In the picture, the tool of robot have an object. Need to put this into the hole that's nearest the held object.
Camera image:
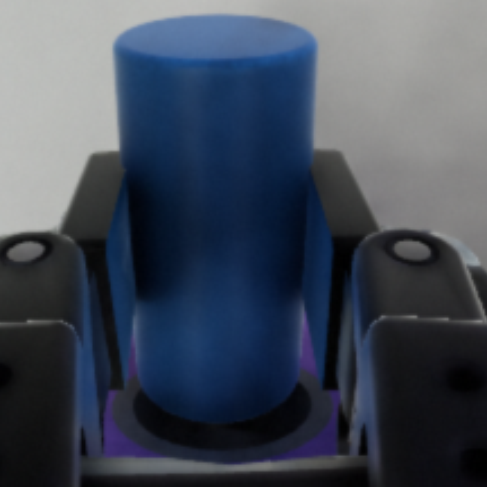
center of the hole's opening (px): (222, 401)
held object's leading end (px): (218, 370)
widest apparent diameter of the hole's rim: 179 px
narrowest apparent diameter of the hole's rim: 88 px
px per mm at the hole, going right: 5.7
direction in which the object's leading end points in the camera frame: [0.02, 0.81, 0.58]
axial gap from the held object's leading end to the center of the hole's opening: 3.6 mm
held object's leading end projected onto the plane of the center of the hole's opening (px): (218, 388)
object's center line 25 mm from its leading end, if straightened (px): (216, 237)
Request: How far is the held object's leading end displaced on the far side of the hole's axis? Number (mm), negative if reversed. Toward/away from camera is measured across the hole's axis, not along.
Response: 4.8
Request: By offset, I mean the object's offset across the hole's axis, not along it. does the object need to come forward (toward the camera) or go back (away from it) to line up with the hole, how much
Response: forward, 4.8 mm
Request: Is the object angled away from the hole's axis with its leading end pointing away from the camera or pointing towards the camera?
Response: away
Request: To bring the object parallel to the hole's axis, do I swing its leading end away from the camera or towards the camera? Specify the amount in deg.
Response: towards, 12.0°
